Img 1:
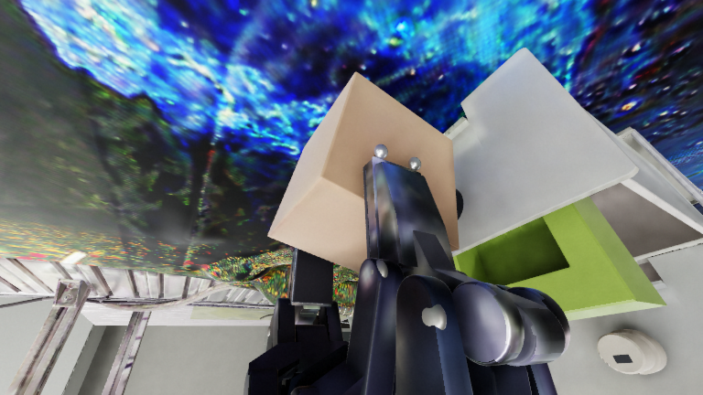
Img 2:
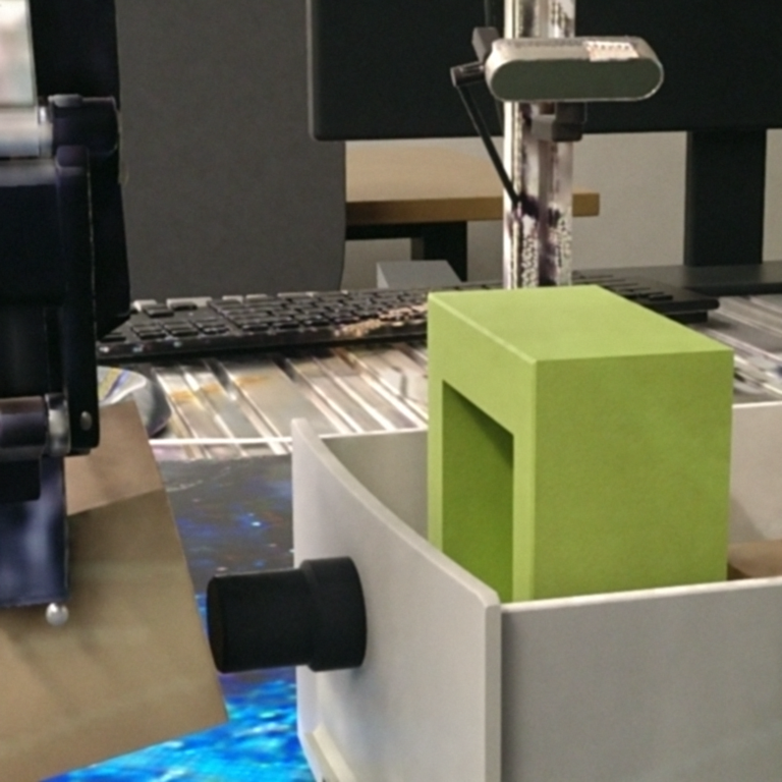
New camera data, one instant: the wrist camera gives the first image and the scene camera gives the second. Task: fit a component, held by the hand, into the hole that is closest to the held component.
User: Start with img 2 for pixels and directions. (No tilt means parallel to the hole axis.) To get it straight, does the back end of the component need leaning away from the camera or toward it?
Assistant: Toward the camera

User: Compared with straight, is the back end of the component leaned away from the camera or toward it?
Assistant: Away from the camera

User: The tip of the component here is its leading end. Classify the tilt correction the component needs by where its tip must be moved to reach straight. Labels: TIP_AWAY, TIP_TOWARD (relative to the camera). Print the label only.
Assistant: TIP_AWAY

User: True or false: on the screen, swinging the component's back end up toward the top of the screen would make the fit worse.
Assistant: False

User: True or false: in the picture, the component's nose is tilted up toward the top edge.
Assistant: True

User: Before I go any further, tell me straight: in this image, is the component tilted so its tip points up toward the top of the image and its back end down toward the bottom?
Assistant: Yes
